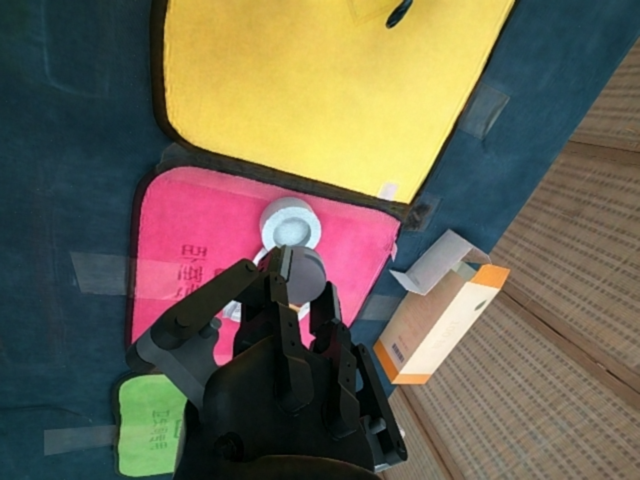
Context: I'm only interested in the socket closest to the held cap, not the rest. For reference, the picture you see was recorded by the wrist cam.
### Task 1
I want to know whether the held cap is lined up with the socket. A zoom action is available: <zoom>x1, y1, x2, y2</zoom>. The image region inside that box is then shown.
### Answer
<zoom>220, 180, 370, 330</zoom>
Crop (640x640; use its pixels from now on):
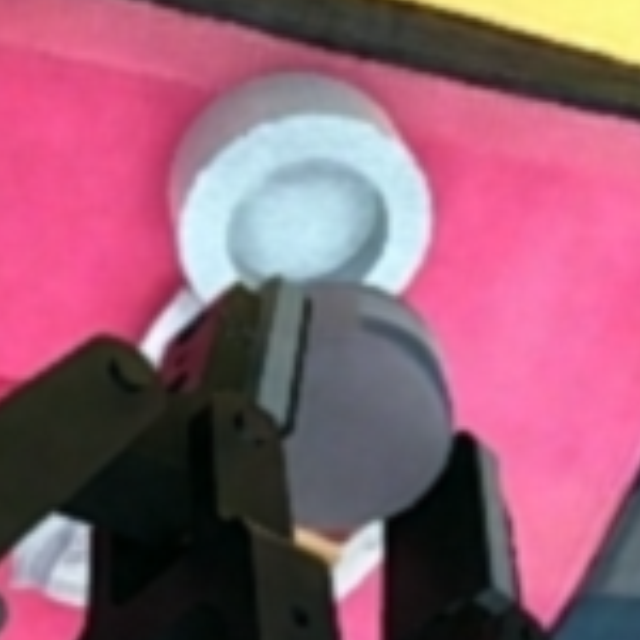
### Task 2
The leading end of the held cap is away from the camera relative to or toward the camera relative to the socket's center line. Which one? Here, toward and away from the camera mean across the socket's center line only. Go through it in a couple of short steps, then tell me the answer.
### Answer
Leading end at [335, 377], socket at [309, 233]
Gap along the axis ≈ 77.2 mm
Pushed straight in, it lands at [268, 188]
Its miss has a component of 56.9 px toward the camera
Scale that way ≈ 3.61 px/mm
Offset = 56.9 / 3.61 = 15.8 mm
So: toward
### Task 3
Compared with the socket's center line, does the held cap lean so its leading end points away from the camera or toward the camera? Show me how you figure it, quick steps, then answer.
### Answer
Leading end at [335, 377]
20 mm back along its center line: [340, 438]
If it were straight, that would be at [360, 446]
The difference has a component of 13.7 px toward the camera
At about 4.55 px/mm, that's 13.7 / 4.55 = 3.0 mm
Its rear end leans asin(3.0 / 20) = 9° that way, so its leading end points away from the camera
So: away
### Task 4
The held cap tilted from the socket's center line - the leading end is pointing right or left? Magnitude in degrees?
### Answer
right, 8°
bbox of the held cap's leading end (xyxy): [226, 279, 442, 467]
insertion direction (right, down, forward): [-0.27, -0.49, 0.83]
